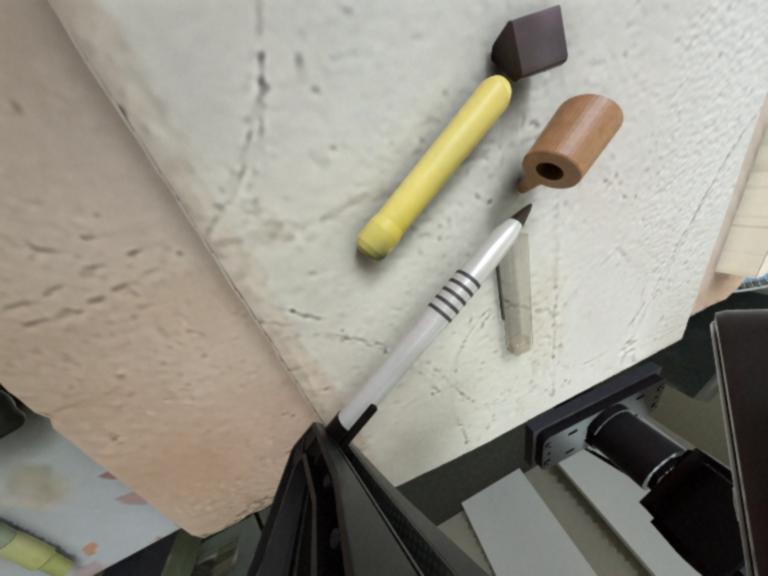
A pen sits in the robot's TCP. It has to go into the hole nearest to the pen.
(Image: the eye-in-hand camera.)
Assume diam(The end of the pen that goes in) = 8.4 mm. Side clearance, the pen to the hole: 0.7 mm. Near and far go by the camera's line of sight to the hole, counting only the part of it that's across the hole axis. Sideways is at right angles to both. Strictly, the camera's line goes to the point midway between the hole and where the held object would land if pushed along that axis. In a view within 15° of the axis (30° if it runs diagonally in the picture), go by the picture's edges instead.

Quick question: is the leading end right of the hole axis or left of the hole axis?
Right

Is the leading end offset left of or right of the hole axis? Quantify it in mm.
1.6 mm right

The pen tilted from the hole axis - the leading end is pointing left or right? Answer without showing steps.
Right

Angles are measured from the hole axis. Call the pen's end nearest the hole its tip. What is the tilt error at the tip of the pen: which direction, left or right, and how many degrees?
Right, 4°

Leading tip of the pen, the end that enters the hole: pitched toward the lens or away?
Away

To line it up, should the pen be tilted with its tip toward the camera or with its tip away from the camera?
Tilt it 11° with its tip toward the camera.

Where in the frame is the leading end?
x=531, y=204

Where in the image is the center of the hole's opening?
x=549, y=171

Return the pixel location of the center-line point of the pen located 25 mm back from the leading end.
x=488, y=255

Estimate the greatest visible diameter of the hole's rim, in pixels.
29

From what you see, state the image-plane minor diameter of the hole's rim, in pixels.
16

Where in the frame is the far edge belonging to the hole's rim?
x=544, y=178

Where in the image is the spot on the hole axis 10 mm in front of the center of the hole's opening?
x=531, y=196

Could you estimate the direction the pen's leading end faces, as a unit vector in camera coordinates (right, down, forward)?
[0.65, -0.76, 0.00]

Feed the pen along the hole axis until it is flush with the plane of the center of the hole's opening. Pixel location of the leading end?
x=553, y=173

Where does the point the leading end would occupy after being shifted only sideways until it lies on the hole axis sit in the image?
x=527, y=201
